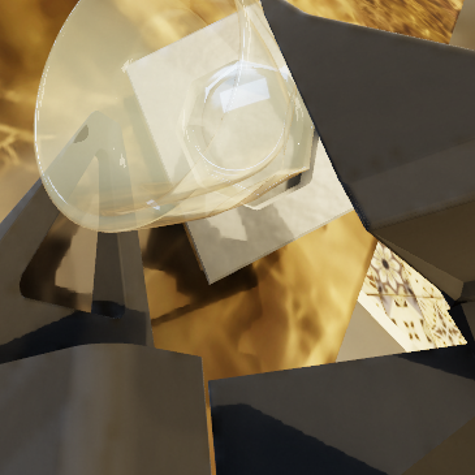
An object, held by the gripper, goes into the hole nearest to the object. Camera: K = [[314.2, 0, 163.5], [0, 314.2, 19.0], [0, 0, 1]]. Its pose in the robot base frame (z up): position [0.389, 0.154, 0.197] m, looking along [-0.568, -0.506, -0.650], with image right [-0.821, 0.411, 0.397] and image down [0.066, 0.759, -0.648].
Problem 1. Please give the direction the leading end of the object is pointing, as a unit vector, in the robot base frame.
[-0.86, 0.23, -0.46]
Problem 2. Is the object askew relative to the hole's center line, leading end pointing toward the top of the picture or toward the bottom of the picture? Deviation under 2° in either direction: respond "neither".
Down
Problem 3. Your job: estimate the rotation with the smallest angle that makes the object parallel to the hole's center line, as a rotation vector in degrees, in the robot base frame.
[-11, -23, 8]
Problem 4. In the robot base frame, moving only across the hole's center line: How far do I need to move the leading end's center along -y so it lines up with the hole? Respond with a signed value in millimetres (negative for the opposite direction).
0.3
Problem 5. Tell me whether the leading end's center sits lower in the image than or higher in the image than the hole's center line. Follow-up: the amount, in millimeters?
0.1 mm lower
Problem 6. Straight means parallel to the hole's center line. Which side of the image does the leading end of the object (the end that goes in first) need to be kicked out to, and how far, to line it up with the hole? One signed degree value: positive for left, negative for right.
26.8°
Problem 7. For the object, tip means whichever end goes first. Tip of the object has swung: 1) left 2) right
2
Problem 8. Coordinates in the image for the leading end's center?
(247, 119)
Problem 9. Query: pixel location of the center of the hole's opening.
(245, 126)
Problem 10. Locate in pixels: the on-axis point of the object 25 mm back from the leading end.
(219, 106)
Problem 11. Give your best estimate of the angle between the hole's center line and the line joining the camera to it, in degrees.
9.7
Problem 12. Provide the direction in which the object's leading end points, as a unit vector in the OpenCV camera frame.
[0.62, 0.41, 0.67]
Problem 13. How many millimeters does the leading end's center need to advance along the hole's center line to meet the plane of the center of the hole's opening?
Unclear when looking along the axis: roughly 10 to 28 mm. A side view would help.
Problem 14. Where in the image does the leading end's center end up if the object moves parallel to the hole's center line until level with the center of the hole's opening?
(246, 126)
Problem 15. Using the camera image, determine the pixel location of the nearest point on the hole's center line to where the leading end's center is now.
(246, 118)
